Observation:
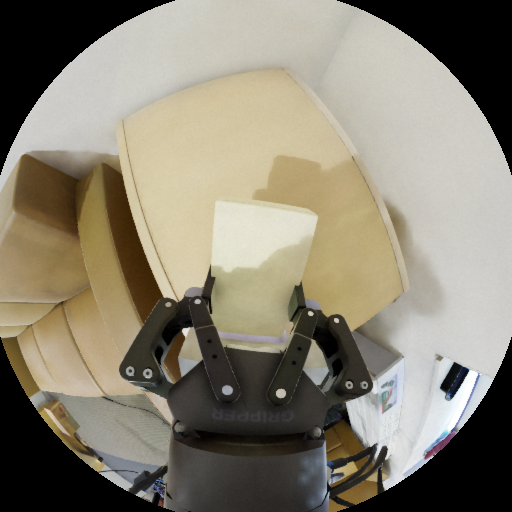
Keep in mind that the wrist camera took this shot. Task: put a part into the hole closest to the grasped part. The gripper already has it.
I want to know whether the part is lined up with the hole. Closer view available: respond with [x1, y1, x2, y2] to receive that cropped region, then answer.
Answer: [170, 160, 360, 350]
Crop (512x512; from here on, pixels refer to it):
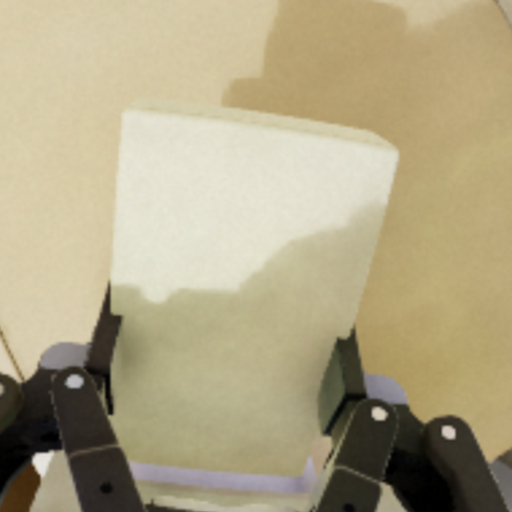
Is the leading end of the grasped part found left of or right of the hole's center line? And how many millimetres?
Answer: left, 4.5 mm
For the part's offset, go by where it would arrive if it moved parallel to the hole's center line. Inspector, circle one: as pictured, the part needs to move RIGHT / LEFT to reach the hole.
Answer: Right
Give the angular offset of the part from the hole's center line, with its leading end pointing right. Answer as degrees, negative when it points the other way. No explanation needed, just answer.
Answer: -1
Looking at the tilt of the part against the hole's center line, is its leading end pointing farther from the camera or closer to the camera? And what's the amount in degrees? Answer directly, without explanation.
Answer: farther, 8 degrees
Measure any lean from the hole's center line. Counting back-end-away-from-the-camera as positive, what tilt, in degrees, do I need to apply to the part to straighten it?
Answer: 8 degrees
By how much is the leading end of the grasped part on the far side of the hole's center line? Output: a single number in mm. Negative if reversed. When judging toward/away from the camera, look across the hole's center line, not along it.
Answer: -0.4
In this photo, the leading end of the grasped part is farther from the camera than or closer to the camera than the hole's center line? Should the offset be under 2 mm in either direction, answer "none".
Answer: none
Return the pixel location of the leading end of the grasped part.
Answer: [207, 449]
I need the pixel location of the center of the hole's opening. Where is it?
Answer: [217, 461]
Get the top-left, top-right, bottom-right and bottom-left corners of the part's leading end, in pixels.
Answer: [119, 416], [295, 434], [302, 479], [108, 460]
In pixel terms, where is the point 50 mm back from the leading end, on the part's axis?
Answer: [226, 334]
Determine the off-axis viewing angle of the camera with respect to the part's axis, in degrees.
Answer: 44 degrees
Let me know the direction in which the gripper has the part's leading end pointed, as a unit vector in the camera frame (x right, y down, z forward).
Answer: [-0.14, 0.90, 0.41]
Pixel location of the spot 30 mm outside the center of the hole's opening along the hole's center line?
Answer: [229, 394]
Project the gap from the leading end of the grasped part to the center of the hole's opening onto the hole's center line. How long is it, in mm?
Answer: 5.5 mm
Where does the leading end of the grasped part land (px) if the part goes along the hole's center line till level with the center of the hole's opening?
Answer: [205, 460]
